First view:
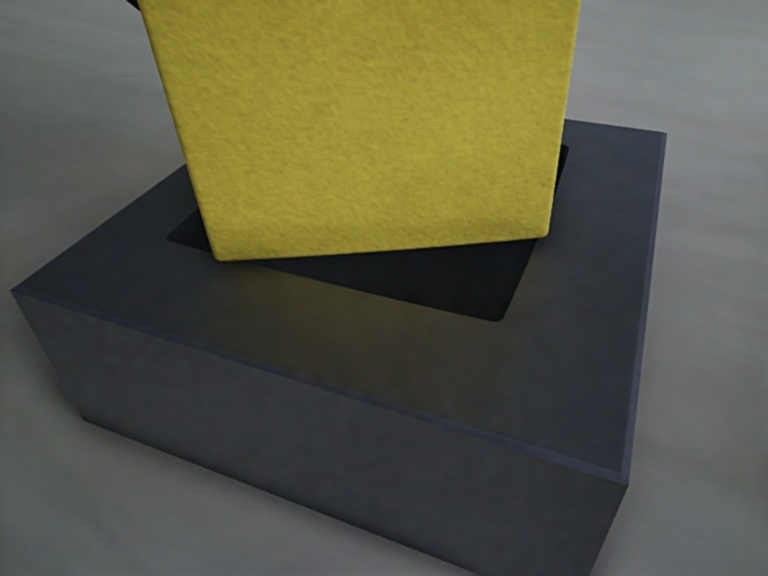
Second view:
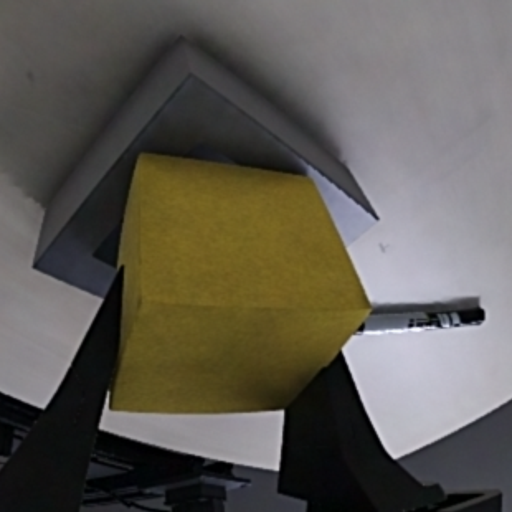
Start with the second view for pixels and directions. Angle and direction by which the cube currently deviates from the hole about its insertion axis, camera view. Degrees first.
26° counterclockwise
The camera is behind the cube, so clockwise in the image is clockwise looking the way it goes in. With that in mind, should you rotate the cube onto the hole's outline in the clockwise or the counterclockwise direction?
Rotate it in the clockwise direction.
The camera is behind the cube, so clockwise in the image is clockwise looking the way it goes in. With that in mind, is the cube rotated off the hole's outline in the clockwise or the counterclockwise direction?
It's rotated off in the counterclockwise direction.
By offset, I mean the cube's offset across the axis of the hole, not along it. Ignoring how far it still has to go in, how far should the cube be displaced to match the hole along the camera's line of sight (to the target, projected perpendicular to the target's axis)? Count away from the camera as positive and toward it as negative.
+6.8 mm
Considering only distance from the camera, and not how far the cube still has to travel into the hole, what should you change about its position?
Move it farther from the camera
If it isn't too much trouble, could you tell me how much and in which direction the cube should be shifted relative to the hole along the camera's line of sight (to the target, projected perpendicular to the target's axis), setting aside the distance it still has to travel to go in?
6.8 mm away from the camera
